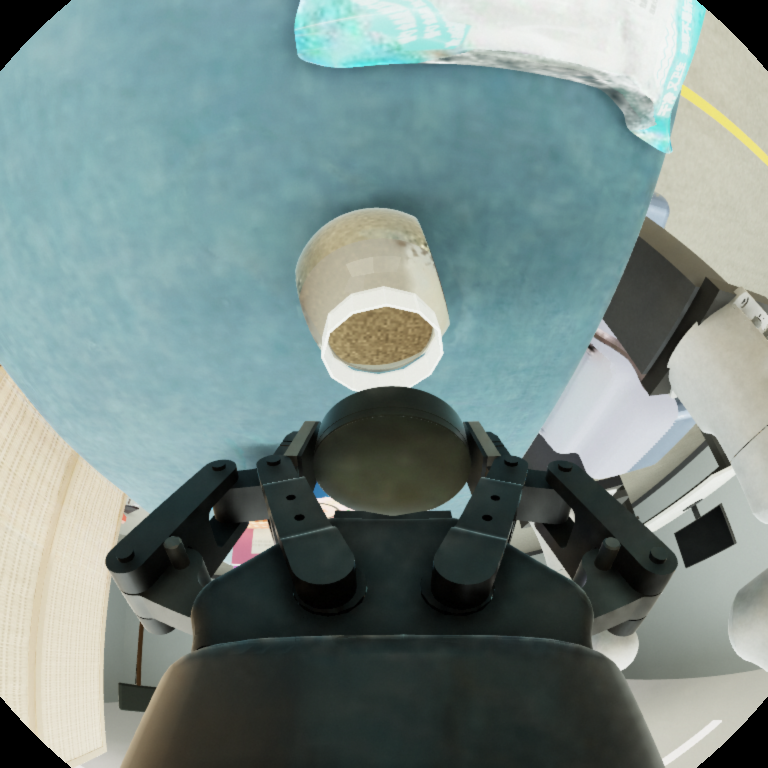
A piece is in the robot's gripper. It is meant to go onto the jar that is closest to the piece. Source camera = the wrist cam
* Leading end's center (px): (391, 445)
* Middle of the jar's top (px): (383, 354)
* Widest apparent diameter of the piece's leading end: 147 px
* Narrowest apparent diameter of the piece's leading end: 103 px
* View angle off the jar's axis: 44°
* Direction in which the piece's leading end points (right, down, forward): [0.02, -0.58, 0.81]
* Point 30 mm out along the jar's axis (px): (389, 404)
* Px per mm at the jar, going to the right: 2.1
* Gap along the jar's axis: 38.7 mm
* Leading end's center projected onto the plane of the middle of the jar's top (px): (384, 380)
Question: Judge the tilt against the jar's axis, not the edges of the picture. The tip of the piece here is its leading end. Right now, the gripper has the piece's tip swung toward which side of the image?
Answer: Right
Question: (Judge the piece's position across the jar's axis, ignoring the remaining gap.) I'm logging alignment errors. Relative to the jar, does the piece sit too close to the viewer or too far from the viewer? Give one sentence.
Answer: It sits too far from the viewer.
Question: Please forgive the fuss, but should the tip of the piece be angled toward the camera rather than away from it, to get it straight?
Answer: Yes
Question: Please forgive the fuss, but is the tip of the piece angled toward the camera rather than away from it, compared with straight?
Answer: No
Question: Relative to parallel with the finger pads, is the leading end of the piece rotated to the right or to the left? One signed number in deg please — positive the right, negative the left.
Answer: 0
